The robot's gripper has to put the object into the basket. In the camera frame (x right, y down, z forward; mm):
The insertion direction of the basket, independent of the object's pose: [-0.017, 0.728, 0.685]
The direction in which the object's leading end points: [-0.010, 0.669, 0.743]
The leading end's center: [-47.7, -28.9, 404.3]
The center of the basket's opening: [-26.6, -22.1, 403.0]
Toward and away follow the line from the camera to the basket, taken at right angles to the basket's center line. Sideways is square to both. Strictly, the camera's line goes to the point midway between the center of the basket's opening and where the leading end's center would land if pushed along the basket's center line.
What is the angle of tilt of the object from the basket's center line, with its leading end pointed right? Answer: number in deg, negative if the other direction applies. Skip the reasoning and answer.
1
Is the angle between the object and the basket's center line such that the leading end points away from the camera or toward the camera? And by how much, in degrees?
5° away
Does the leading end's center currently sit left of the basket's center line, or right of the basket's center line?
Left
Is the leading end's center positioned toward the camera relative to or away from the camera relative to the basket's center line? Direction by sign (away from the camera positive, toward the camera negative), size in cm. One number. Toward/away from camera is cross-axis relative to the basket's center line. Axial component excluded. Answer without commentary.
0.8
